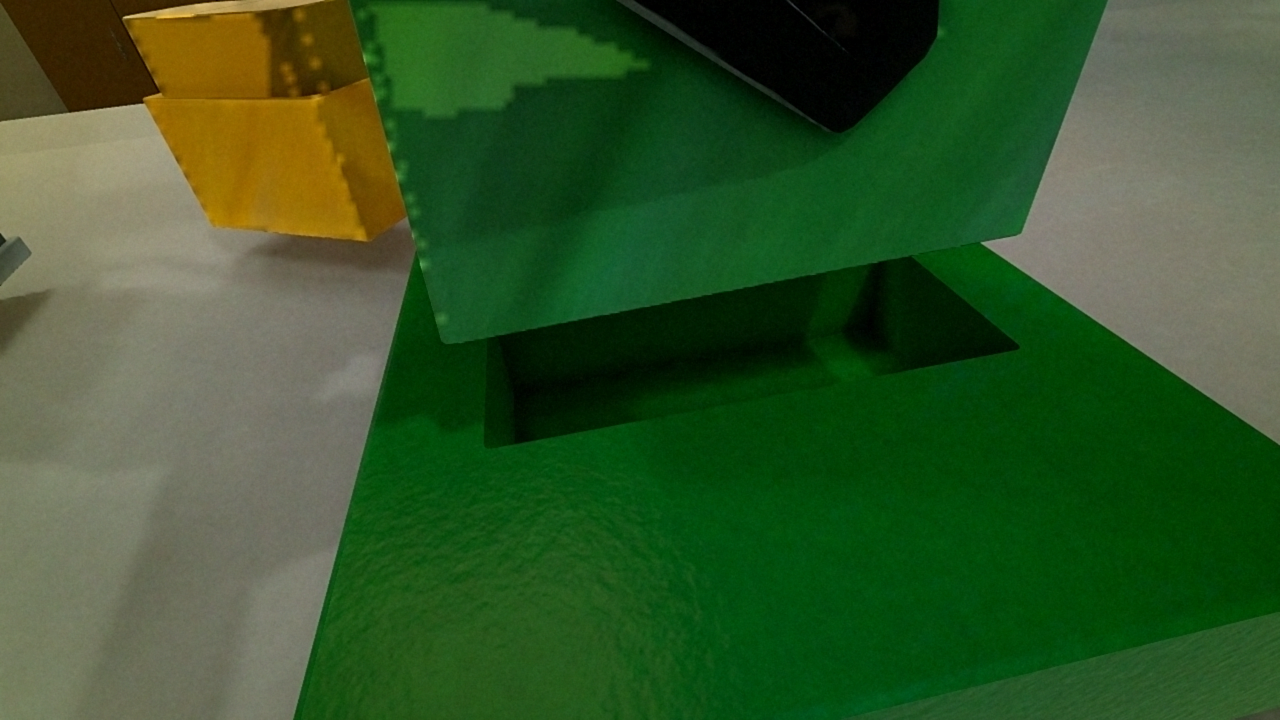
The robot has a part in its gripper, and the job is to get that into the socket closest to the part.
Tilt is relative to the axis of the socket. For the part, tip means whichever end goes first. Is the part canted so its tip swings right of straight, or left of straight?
Left
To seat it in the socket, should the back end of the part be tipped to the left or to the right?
left
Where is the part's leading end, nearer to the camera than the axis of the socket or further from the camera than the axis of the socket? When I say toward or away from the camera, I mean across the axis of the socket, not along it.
Nearer
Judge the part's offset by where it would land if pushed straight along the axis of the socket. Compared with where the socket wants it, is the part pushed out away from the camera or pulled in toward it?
Pulled in
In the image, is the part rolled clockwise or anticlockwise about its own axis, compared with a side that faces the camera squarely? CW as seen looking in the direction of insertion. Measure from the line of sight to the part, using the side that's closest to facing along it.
Anticlockwise
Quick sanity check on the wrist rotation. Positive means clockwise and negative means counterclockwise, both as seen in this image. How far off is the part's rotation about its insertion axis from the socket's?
-7.3°
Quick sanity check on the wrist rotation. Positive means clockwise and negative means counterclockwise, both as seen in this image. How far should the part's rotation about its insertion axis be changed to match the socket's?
7.3°
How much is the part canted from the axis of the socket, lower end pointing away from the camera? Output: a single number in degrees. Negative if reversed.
-1.2
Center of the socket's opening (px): (724, 321)
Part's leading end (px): (707, 224)
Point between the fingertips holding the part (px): (762, 85)
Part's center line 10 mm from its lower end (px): (710, 137)
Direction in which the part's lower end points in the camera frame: [0.03, 0.81, 0.59]
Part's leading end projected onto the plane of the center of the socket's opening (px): (708, 327)
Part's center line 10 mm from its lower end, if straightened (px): (705, 138)
